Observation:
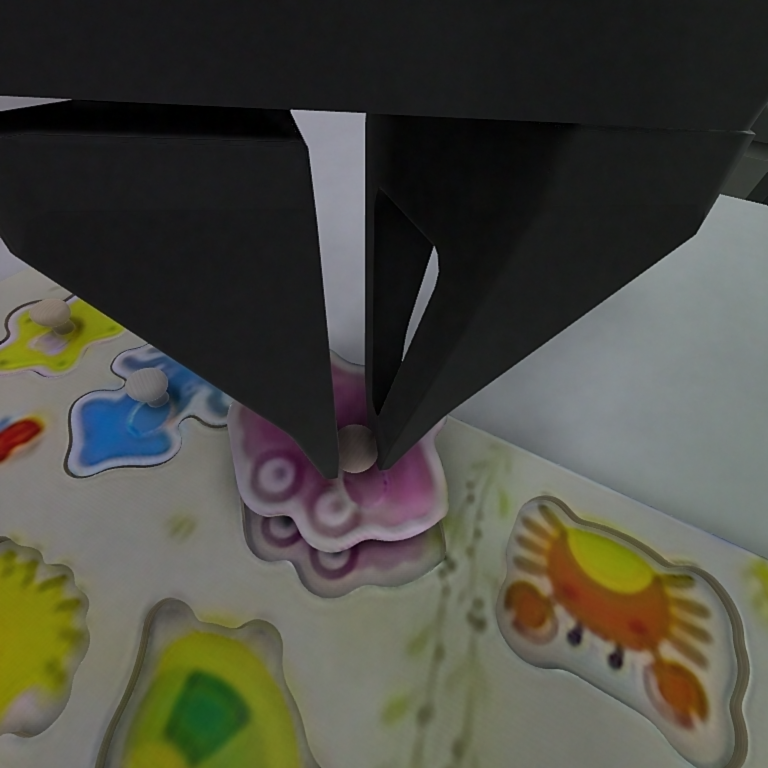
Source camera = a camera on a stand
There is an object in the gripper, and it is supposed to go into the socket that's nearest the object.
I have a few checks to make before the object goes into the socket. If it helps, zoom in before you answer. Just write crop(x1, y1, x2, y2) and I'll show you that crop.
crop(180, 310, 590, 720)
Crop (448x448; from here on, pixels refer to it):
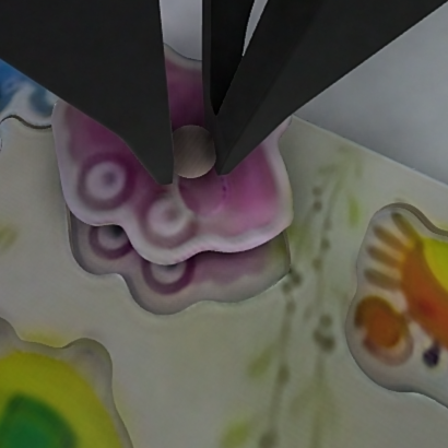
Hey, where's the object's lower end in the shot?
(178, 150)
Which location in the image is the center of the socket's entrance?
(177, 200)
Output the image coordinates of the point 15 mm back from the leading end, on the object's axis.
(180, 133)
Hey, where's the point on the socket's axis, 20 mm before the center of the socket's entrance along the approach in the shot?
(174, 167)
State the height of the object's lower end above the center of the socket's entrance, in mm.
13 mm
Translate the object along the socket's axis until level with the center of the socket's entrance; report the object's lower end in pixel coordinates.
(180, 172)
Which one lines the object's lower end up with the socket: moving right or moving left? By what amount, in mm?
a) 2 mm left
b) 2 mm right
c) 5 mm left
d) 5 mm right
a
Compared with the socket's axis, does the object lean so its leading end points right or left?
Left
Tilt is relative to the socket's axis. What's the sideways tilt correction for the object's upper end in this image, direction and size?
Left, 2.4°
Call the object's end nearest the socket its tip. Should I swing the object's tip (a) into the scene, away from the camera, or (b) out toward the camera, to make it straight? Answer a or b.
b
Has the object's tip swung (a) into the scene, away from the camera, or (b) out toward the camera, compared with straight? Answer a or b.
a
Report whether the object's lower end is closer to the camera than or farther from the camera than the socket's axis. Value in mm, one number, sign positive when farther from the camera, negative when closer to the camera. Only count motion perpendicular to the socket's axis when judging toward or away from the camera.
8
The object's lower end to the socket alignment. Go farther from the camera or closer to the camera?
Closer
